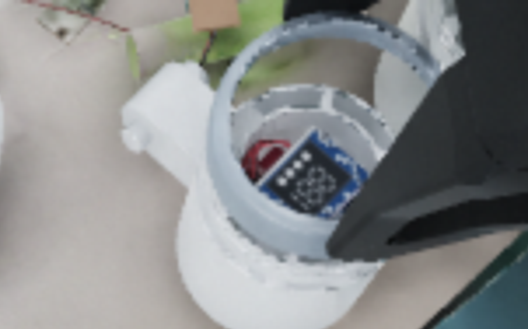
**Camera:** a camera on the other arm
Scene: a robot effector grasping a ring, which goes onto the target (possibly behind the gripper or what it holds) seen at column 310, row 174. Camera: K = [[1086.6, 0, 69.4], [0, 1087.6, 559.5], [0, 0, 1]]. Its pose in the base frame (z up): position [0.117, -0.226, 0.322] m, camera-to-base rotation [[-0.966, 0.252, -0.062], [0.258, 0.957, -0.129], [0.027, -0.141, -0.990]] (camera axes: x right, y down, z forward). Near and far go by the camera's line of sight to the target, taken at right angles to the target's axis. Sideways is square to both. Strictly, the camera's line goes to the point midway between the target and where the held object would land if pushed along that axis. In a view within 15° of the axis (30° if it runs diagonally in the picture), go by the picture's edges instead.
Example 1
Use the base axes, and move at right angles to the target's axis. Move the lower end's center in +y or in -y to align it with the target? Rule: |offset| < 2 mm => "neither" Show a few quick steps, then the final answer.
Move right ≈ -0.2 mm, along [-0.75, 0.67, 0.00]
Move away from the camera ≈ -0.3 mm, along [-0.67, -0.75, 0.00]
y: -0.2 × 0.67 + -0.3 × -0.75 = 0.1 mm
Answer: neither
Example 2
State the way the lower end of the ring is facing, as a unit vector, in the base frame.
[-0.10, 0.03, -0.99]
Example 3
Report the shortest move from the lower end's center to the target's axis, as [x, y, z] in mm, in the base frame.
[0.4, 0.1, 0.0]
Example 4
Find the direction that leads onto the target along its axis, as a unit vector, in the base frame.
[0.00, 0.00, -1.00]
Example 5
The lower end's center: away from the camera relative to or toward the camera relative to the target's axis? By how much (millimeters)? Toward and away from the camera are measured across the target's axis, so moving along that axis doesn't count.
away, 0.3 mm
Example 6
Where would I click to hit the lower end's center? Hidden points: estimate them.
(327, 143)
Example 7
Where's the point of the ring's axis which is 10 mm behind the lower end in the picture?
(333, 121)
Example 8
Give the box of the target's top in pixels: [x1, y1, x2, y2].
[211, 83, 407, 268]
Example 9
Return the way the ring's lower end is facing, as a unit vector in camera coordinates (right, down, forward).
[0.08, 0.14, 0.99]
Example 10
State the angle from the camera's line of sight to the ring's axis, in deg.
30 degrees
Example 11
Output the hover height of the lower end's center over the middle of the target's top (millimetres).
15.3 mm
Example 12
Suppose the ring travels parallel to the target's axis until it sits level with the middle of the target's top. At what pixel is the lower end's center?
(311, 174)
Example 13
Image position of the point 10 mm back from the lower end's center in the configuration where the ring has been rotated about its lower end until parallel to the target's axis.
(338, 121)
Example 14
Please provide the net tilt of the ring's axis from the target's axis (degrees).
6 degrees
